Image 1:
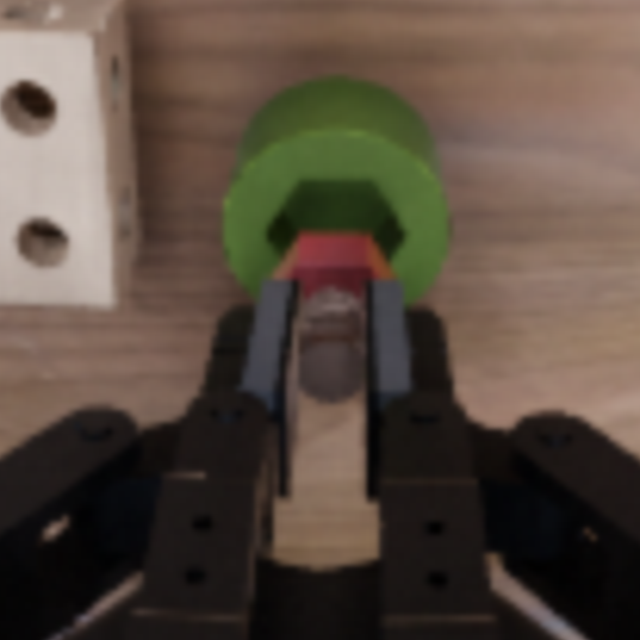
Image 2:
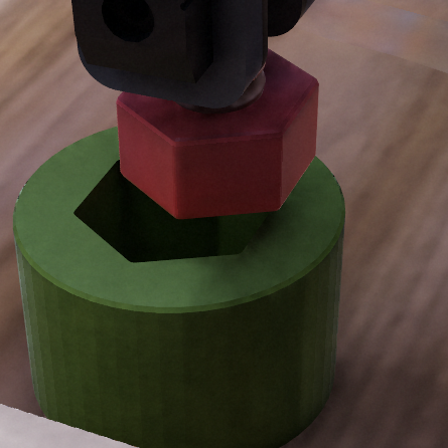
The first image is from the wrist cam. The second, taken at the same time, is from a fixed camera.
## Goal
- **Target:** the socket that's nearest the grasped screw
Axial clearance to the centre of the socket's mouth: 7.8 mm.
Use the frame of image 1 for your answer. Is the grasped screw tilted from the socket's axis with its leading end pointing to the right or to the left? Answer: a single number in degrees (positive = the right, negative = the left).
1
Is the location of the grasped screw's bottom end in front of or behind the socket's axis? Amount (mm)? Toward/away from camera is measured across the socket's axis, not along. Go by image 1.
behind, 6.3 mm
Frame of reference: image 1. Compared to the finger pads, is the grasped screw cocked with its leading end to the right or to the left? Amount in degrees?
0°
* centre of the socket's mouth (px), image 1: (335, 235)
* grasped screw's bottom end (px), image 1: (334, 282)
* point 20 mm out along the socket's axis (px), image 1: (334, 286)
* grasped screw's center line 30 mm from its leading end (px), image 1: (331, 370)
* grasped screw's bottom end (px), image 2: (217, 167)
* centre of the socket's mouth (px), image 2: (176, 204)
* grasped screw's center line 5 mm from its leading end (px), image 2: (217, 135)
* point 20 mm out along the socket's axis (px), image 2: (172, 78)
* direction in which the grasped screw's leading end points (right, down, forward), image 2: [0.10, 0.73, 0.68]
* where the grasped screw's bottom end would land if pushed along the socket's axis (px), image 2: (218, 215)
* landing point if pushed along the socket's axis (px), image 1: (334, 262)
